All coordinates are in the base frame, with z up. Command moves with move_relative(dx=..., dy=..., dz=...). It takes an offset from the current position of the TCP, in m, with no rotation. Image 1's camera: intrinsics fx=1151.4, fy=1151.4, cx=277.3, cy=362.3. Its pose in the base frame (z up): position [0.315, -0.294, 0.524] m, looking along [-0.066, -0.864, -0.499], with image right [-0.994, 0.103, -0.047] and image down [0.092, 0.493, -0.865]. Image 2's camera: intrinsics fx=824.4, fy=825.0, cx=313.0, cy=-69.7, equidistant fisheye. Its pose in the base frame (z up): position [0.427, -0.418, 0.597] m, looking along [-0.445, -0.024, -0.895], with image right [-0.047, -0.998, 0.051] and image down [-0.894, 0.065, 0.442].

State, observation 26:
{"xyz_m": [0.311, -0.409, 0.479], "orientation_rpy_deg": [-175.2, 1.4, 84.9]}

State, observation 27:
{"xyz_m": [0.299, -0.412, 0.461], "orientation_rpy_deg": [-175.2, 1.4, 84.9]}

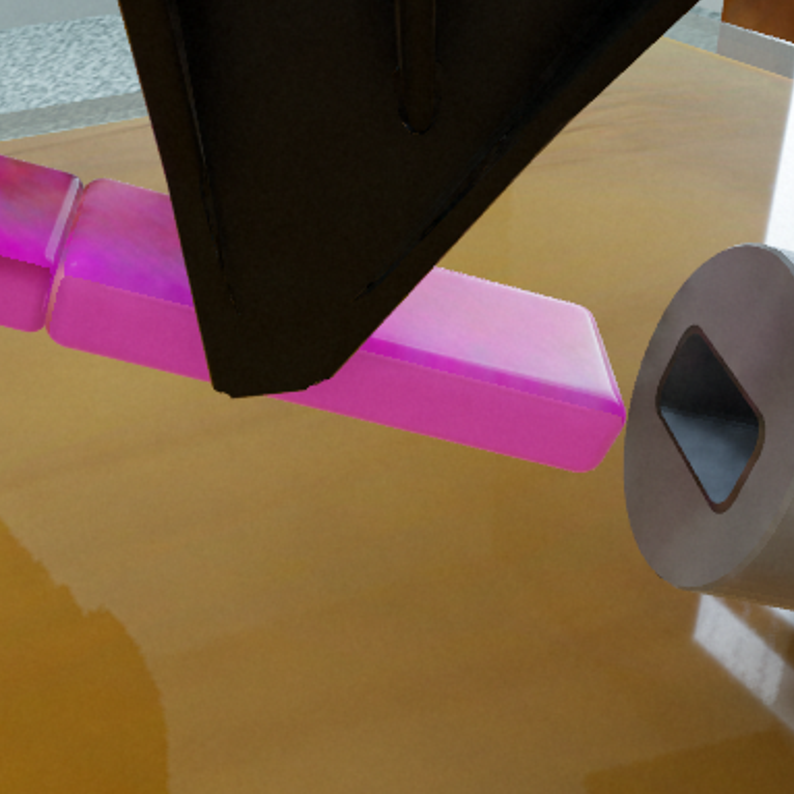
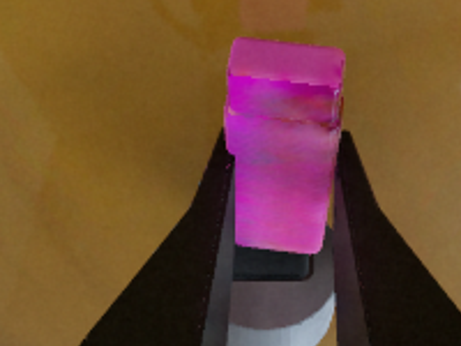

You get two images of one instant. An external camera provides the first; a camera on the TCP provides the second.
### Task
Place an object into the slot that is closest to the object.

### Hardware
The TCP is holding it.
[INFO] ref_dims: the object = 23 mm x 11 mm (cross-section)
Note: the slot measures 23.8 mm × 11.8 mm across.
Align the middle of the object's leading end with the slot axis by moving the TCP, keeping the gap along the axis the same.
move_relative(dx=0.000, dy=0.004, dz=0.002)
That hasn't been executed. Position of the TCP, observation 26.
[0.311, -0.409, 0.479]
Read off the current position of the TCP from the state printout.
[0.299, -0.412, 0.461]
